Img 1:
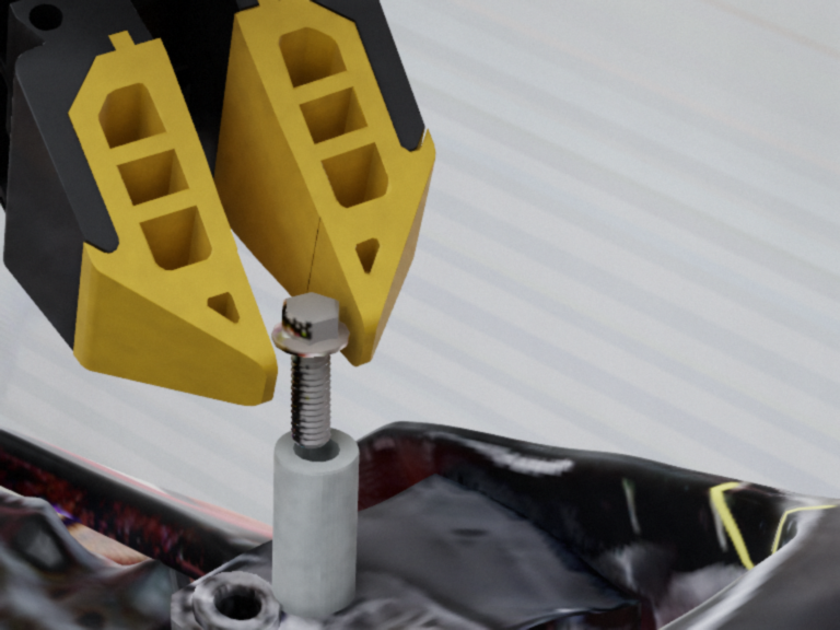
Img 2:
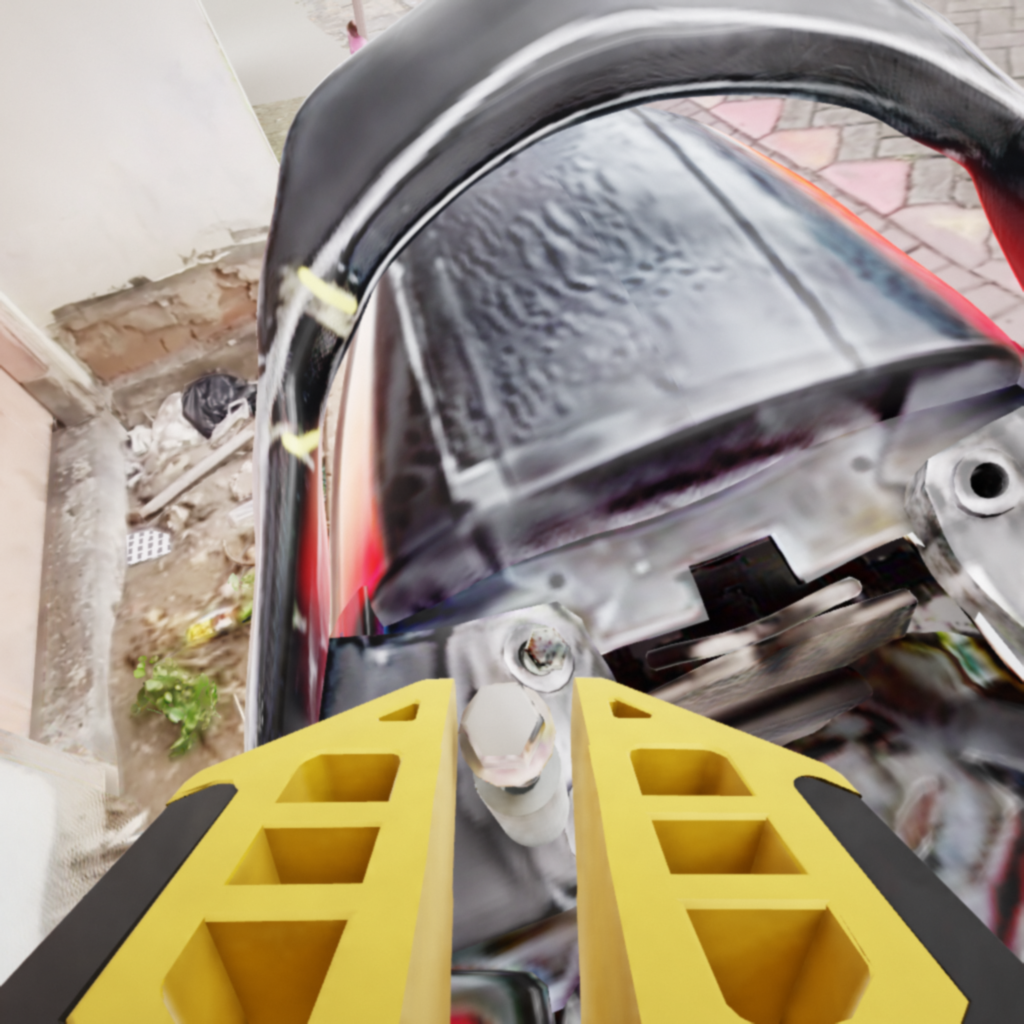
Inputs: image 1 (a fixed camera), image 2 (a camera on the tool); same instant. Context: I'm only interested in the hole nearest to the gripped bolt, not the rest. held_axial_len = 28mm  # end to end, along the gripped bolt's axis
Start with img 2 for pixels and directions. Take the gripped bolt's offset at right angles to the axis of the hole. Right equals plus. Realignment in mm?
-1.1 mm
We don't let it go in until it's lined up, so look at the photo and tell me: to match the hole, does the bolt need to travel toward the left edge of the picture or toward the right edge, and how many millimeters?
Toward the left edge, 1.1 mm
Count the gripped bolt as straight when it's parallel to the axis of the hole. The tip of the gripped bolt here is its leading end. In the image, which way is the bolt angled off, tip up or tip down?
Tip up
